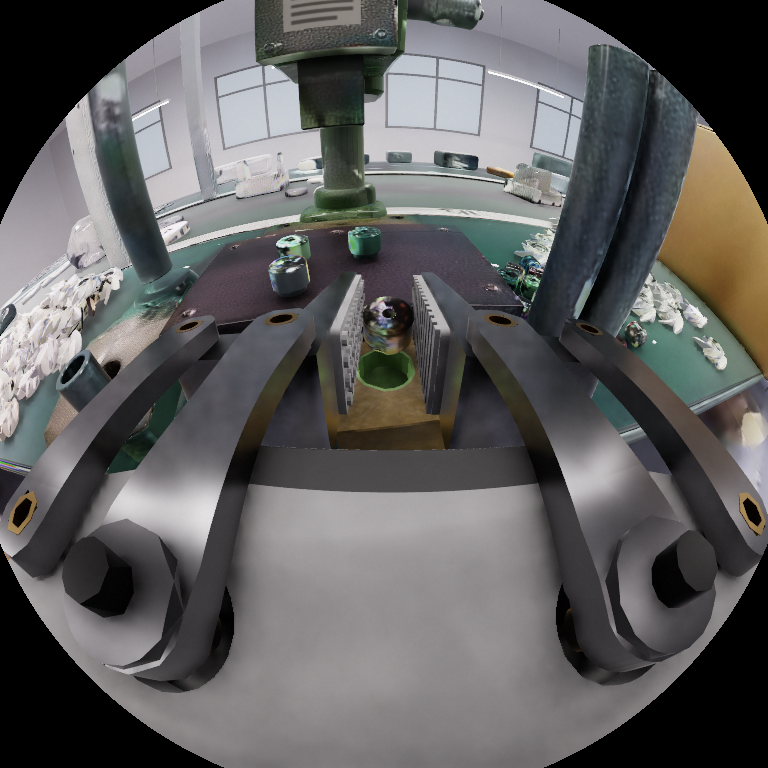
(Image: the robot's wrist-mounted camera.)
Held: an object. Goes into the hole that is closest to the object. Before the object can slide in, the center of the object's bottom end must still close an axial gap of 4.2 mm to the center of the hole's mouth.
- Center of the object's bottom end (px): (388, 341)
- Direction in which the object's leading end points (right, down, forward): [0.00, 0.47, 0.88]
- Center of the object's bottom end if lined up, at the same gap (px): (385, 359)
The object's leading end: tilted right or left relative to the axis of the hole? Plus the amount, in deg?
0°
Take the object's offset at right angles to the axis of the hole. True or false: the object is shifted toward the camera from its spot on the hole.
False
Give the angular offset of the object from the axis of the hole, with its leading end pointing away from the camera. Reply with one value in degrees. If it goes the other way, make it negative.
12
